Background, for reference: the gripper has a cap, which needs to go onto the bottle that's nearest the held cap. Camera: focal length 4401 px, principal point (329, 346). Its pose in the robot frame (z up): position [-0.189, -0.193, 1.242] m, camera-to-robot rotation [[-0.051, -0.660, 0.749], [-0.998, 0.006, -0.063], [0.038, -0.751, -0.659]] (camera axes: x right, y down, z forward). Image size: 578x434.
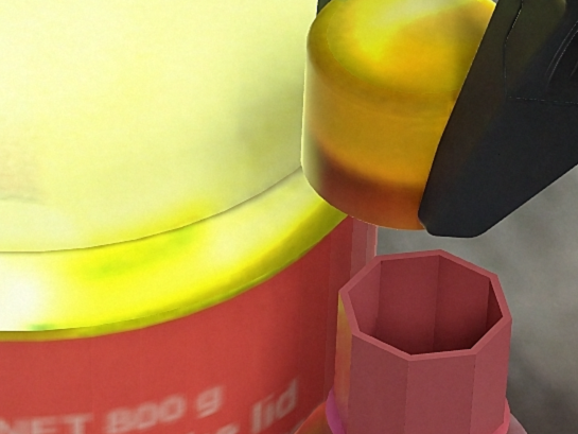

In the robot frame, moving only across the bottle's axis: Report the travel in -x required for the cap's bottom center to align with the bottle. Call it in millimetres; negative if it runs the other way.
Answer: -2.0
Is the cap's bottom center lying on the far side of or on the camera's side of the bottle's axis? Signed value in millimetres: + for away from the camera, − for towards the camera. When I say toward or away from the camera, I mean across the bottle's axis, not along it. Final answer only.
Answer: -2.5
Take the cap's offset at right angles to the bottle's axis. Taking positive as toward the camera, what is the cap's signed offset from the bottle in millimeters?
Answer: +2.5 mm
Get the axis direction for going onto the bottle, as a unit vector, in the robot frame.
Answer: [0.00, 0.00, -1.00]
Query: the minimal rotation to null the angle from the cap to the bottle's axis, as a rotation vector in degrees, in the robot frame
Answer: [0, 0, 0]
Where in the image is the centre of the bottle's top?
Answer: (425, 304)
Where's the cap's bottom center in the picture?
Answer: (407, 169)
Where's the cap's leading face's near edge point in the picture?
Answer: (402, 236)
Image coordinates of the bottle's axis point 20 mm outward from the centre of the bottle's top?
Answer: (431, 210)
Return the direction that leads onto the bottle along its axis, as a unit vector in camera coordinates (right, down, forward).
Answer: [-0.04, 0.75, 0.66]
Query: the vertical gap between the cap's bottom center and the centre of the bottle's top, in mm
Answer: 30.1
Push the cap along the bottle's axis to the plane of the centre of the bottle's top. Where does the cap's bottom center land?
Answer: (398, 312)
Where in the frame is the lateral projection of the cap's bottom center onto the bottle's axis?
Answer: (435, 161)
